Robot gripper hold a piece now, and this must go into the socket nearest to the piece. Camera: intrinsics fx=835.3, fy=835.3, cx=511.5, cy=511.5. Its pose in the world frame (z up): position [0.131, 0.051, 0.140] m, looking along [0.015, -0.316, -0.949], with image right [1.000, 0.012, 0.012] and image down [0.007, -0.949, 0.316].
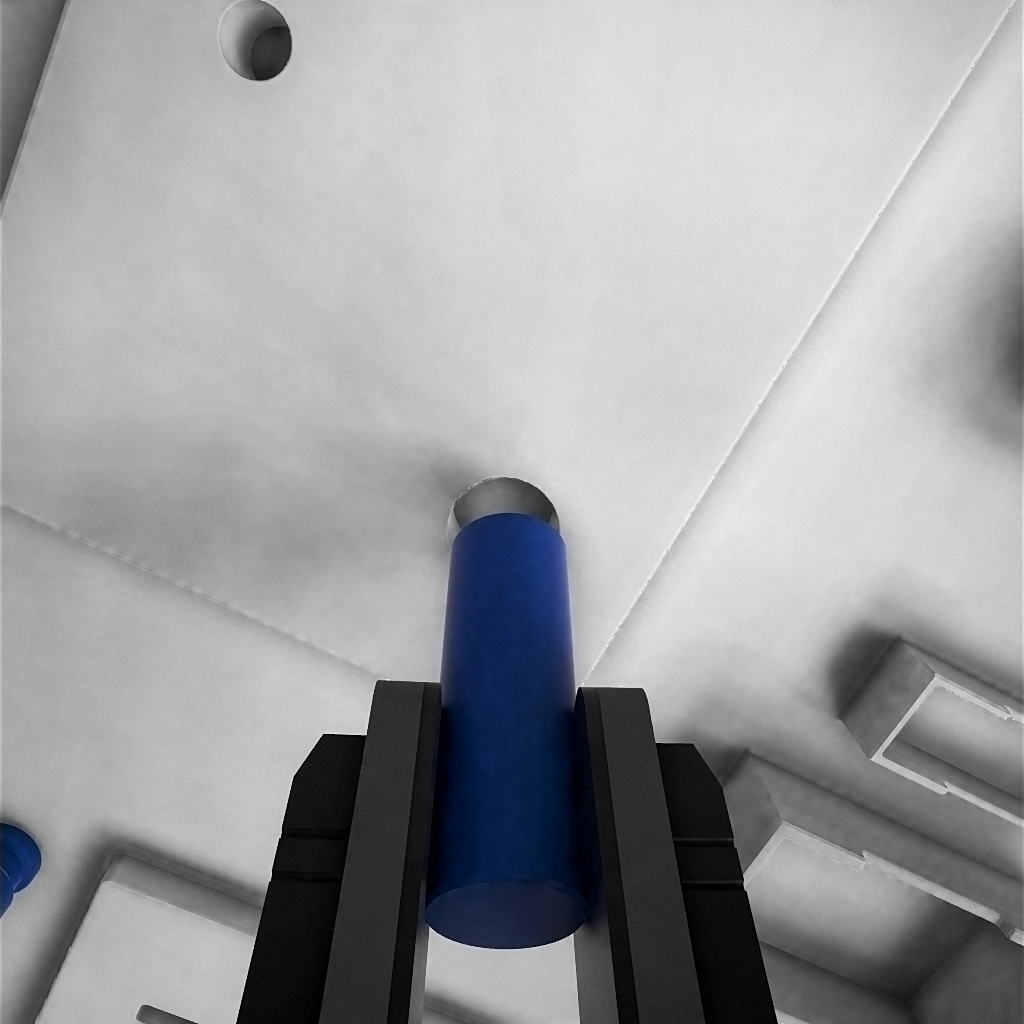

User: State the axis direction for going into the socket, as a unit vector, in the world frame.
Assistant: [0.00, 0.00, -1.00]

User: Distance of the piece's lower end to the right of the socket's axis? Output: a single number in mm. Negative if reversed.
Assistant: 0.7

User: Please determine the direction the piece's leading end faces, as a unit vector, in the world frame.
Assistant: [0.01, 0.40, -0.92]

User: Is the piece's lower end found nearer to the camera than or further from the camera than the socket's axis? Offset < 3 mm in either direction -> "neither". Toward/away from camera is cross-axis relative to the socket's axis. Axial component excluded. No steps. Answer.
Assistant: neither

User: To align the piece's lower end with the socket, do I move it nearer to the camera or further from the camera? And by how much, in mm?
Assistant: Further, 0.6 mm

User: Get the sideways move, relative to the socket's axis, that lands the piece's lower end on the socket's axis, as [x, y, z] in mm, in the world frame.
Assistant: [-0.7, -0.6, 0.0]

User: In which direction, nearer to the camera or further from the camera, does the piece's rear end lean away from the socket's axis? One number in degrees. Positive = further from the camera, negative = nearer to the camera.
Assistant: 23

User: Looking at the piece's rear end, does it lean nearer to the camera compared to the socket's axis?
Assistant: No

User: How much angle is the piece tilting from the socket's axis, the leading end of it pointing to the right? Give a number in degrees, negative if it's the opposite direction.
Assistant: 1

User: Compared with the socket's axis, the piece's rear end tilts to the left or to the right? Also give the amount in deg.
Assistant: Left, 1°

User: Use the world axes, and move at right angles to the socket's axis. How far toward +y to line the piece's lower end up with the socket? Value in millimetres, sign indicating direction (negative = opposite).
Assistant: -0.6

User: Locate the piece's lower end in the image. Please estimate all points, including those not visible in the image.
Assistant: [508, 553]

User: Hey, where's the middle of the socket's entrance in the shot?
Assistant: [503, 531]

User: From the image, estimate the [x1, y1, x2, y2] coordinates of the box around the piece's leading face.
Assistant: [451, 510, 566, 592]

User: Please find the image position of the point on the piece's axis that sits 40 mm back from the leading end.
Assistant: [505, 825]

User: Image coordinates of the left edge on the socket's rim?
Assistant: [447, 532]

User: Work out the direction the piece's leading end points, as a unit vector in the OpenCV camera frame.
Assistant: [0.01, -0.67, 0.75]

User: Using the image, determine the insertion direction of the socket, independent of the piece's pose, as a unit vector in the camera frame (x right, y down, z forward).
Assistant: [-0.01, -0.32, 0.95]

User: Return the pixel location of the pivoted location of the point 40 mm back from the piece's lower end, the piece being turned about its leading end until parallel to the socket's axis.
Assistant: [512, 708]

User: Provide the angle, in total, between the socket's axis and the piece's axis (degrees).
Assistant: 23°
